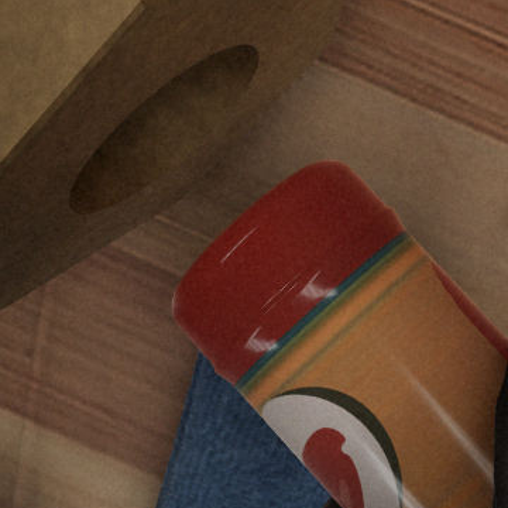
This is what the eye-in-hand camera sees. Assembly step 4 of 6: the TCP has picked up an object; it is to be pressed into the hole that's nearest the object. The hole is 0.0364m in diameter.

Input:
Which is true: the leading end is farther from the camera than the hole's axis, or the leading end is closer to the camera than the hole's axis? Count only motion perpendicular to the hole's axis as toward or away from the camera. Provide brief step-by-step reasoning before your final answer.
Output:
Leading end at (249, 227), hole at (167, 132)
Gap along the axis ≈ 19.3 mm
Pushed straight in, it lands at (162, 130)
Its miss has a component of 5.0 px closer to the camera
Scale that way ≈ 1.89 px/mm
Offset = 5.0 / 1.89 = 2.6 mm
Final answer: closer
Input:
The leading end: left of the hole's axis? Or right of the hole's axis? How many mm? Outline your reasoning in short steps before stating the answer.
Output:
Leading end at (249, 227), hole at (167, 132)
Gap along the axis ≈ 19.3 mm
Pushed straight in, it lands at (162, 130)
Its miss has a component of 3.0 px left
Scale that way ≈ 6.76 px/mm
Offset = 3.0 / 6.76 = 0.4 mm
Final answer: left, 0.4 mm
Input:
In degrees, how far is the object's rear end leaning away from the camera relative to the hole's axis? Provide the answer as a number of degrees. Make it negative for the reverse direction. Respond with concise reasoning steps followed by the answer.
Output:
If it were straight, the object would be seen about 82° from end-on
It's seen about 81° from end-on
Its rear end leans 82 - 81 = 1° closer to the camera, so its leading end points farther from the camera
Final answer: -1
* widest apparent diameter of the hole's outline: 246 px
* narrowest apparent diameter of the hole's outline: 68 px
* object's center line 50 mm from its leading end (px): (484, 486)
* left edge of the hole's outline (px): (74, 213)
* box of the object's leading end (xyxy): [164, 152, 329, 300]
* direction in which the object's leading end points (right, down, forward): [-0.67, -0.74, 0.07]
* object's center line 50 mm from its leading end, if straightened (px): (482, 486)
